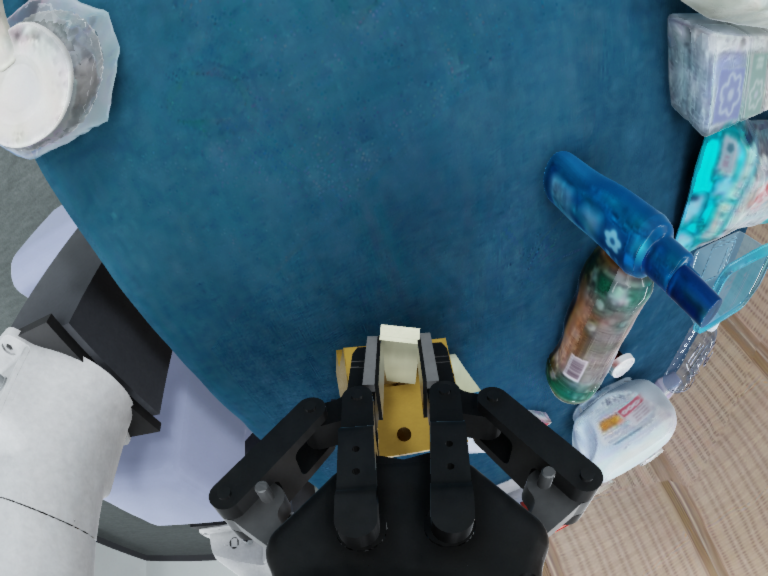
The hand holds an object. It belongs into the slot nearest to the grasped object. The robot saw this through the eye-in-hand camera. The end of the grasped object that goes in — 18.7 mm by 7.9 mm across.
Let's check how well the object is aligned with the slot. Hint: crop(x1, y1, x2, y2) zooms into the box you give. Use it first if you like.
crop(380, 320, 480, 420)
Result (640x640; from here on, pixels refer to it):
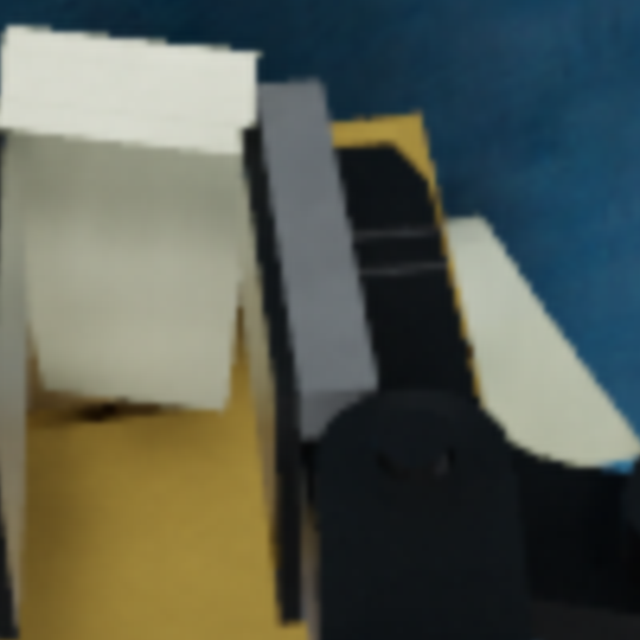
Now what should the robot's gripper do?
Tilt the object's rear end 13° right, pivoting on its leading end. Roll it 17° counterclockwise, as seen from its rear end. Move the object 4 mm left. Then guide it straight in.
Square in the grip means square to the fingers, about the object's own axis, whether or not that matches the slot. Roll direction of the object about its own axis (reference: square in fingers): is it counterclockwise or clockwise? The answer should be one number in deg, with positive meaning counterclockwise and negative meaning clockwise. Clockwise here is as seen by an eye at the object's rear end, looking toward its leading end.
-10
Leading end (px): [139, 364]
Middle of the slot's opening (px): [93, 378]
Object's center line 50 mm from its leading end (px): [132, 204]
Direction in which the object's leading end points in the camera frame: [0.06, 0.48, 0.87]
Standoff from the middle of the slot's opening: 5 mm
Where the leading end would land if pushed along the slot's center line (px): [128, 377]
